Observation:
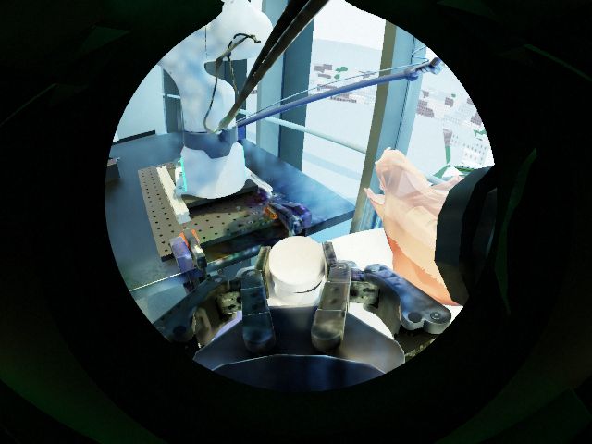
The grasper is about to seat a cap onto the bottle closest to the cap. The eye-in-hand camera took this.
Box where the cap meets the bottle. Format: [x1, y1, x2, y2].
[230, 210, 330, 310]
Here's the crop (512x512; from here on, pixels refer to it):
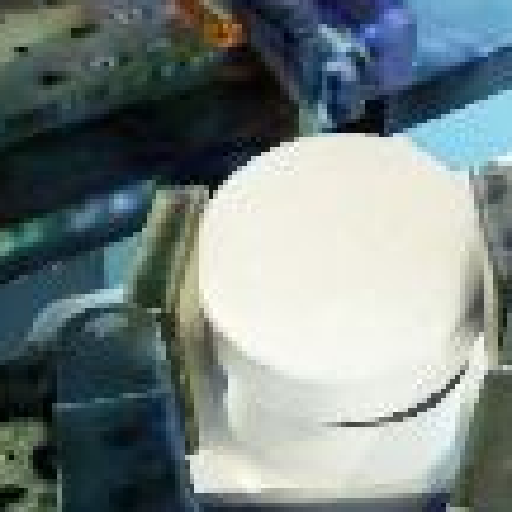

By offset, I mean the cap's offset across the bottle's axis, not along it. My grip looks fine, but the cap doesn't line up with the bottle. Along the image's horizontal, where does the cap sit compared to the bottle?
To the left of it.

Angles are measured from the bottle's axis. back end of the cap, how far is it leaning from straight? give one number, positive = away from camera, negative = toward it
-14.6°

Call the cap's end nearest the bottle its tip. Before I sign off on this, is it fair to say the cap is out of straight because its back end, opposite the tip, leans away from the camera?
No

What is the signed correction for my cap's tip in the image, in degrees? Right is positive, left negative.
-6.8°

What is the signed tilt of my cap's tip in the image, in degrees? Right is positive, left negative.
6.8°
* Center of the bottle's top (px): (350, 334)
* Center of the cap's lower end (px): (343, 296)
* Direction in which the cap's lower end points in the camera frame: [0.06, 0.66, 0.75]
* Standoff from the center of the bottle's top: 7.5 mm
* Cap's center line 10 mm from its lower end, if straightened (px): (349, 243)
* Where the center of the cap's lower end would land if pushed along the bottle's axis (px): (339, 333)
